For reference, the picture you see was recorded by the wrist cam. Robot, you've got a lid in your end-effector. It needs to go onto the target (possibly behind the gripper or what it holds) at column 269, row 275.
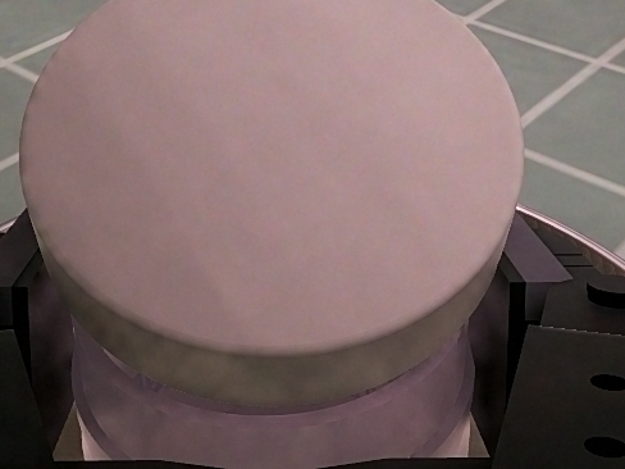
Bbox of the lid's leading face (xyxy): [37, 16, 505, 407]
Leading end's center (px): (271, 185)

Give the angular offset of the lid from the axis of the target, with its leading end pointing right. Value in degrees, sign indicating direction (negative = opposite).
-0.8
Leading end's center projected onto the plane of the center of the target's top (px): (273, 252)

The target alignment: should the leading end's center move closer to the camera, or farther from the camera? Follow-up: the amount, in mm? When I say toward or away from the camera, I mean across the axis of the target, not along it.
Closer, 4.2 mm

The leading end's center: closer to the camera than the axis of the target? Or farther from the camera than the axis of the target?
Farther

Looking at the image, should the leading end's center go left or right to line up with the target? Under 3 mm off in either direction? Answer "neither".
neither

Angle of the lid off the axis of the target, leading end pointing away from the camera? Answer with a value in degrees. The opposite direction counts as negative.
20.6

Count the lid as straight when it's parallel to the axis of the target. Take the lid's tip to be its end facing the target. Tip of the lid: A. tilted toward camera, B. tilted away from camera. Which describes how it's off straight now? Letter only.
B
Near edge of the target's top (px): (273, 428)
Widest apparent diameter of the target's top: 400 px
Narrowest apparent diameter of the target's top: 259 px
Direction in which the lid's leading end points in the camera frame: [0.00, 0.64, 0.77]
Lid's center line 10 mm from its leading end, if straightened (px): (269, 109)
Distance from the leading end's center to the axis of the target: 4.3 mm
